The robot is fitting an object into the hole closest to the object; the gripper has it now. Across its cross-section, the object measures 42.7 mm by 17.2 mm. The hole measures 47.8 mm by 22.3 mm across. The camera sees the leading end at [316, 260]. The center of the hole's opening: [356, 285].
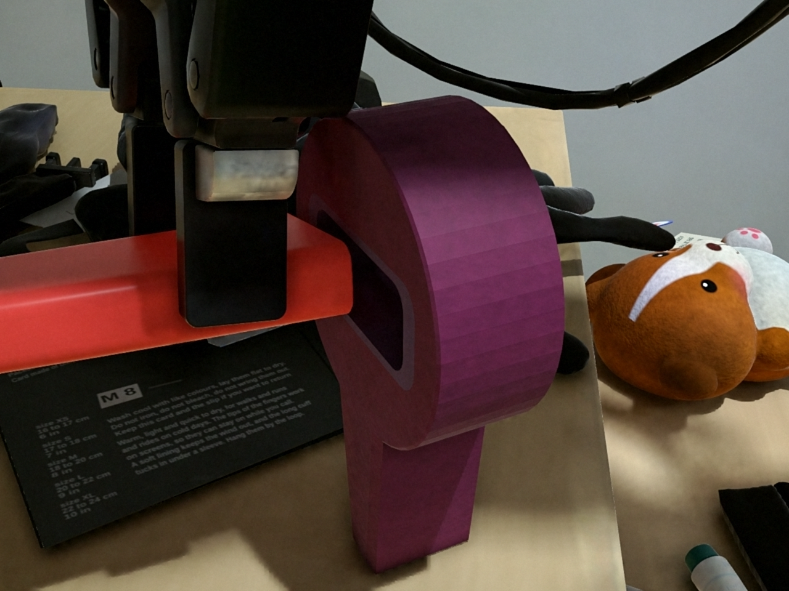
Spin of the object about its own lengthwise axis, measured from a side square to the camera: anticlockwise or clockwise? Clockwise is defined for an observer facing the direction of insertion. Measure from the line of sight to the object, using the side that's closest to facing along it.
clockwise
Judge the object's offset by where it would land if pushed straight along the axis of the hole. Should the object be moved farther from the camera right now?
No
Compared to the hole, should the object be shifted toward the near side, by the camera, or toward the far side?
Toward the near side, 14.5 mm.
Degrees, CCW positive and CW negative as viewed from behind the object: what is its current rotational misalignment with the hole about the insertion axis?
13°
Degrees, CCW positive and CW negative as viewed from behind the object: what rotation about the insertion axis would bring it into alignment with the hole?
-13°
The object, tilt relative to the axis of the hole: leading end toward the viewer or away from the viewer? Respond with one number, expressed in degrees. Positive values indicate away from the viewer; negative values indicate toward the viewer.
3
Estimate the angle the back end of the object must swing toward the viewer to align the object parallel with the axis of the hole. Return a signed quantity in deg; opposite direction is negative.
-3
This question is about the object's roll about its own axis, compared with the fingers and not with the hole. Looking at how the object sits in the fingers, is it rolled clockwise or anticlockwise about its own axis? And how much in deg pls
clockwise, 1 deg
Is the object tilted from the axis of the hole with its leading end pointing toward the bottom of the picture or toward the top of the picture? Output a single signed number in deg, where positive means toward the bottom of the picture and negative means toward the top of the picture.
4
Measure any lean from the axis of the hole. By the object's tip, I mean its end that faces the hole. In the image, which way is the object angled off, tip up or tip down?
Tip down
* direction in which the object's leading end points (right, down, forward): [0.89, -0.16, 0.43]
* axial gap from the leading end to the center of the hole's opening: 3.2 mm
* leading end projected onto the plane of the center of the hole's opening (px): [329, 257]
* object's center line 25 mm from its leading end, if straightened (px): [217, 282]
